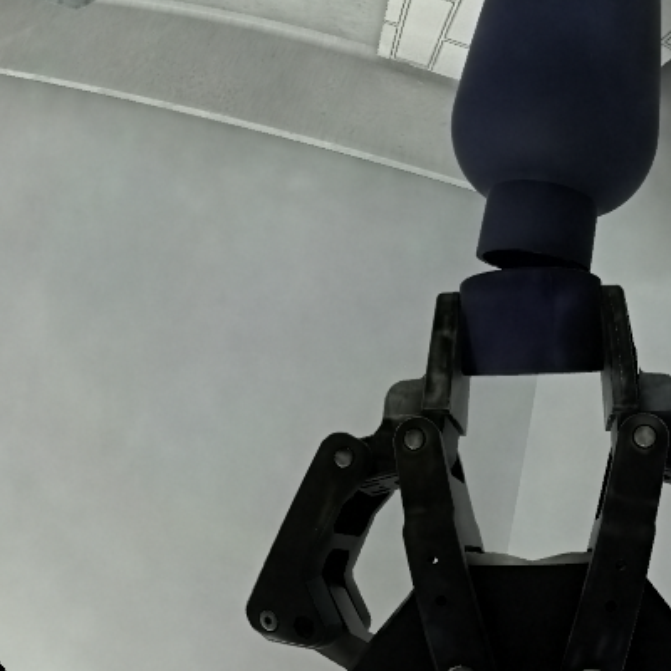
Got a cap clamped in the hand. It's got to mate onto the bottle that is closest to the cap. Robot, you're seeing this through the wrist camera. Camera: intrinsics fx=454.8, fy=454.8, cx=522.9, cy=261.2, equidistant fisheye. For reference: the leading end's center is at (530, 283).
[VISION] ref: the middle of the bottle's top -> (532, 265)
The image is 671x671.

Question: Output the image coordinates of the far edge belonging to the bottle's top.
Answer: (530, 276)
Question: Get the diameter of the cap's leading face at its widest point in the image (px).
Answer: 141 px
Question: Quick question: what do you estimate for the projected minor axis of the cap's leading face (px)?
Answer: 30 px
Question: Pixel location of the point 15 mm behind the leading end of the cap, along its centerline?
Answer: (532, 332)
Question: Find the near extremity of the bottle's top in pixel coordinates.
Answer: (534, 250)
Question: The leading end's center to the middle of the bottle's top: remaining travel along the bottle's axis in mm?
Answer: 6.8 mm
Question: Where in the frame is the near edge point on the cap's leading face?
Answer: (532, 265)
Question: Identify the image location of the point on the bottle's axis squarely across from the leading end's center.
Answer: (529, 286)
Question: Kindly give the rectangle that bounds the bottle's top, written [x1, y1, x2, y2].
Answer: [475, 248, 589, 279]
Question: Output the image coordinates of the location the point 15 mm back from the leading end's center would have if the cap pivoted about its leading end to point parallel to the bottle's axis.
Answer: (522, 332)
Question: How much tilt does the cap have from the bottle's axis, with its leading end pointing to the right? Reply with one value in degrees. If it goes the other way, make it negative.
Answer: -11
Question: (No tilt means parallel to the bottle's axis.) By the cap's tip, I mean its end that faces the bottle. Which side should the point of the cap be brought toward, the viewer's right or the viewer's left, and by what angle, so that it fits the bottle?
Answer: The viewer's right, 11°
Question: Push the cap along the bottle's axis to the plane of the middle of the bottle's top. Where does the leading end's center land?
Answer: (534, 261)
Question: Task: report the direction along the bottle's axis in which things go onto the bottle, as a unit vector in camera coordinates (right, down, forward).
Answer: [0.16, -0.96, 0.22]
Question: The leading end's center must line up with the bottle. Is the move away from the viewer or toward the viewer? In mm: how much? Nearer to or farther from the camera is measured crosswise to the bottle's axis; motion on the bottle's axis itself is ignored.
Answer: Hard to tell from this view: somewhere between 0.0 mm and 10.0 mm away. I'd look again from closer, or from another side.
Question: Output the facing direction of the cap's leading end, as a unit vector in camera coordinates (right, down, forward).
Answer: [-0.03, -0.97, 0.26]
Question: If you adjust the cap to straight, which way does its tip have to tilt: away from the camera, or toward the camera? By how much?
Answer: Toward the camera, 2 degrees
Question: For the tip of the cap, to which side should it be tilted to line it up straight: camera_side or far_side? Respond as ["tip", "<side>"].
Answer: ["tip", "camera_side"]
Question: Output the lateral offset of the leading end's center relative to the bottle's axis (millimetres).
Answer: 5.4 mm
